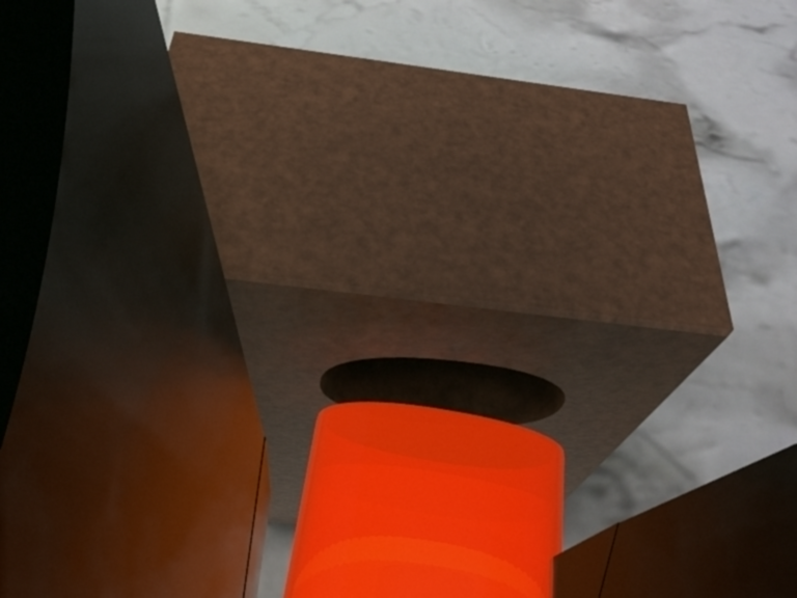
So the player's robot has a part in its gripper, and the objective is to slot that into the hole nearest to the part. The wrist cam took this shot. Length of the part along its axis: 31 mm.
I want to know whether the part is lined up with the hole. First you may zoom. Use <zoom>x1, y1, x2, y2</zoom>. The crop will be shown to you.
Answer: <zoom>220, 158, 660, 598</zoom>
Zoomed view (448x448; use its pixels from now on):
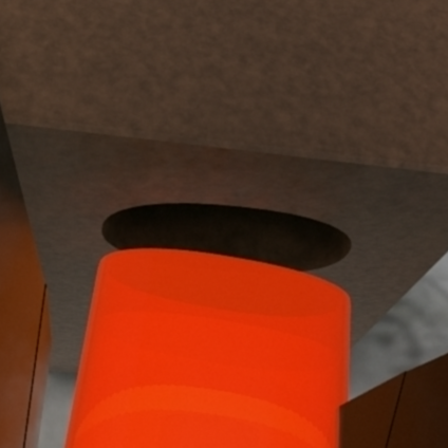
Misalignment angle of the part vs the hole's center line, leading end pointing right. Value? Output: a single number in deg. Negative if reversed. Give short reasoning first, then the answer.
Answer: Leading end at [224, 284]
10 mm back along its center line: [213, 380]
If it were straight, that would be at [222, 381]
The difference has a component of 8.3 px left
At about 10.36 px/mm, that's 8.3 / 10.36 = 0.8 mm
Its back end leans asin(0.8 / 10) = 5° that way, so its leading end points right
So: 5
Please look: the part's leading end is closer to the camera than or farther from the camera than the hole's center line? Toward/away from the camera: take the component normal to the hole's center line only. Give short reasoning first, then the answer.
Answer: Leading end at [224, 284], hole at [226, 240]
Gap along the axis ≈ 6.5 mm
Pushed straight in, it lands at [225, 228]
Its miss has a component of 12.5 px closer to the camera
Scale that way ≈ 4.08 px/mm
Offset = 12.5 / 4.08 = 3.1 mm
So: closer
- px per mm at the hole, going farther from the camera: 4.0
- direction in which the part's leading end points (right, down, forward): [0.13, -0.84, 0.53]
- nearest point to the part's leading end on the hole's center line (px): [225, 296]
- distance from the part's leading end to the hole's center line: 3.1 mm
